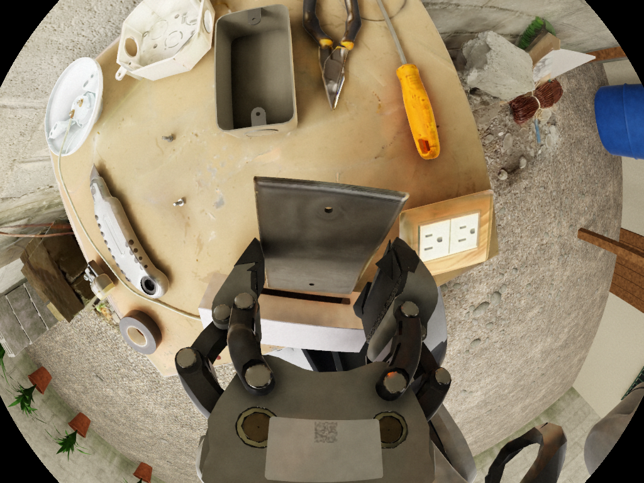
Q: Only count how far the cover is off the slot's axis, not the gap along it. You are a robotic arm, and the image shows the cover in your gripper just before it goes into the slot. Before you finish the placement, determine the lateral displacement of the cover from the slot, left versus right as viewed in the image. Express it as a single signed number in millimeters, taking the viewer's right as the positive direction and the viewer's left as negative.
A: +6.0 mm
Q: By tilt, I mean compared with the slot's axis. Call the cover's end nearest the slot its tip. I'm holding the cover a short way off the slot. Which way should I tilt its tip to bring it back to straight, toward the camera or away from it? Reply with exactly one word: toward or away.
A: toward
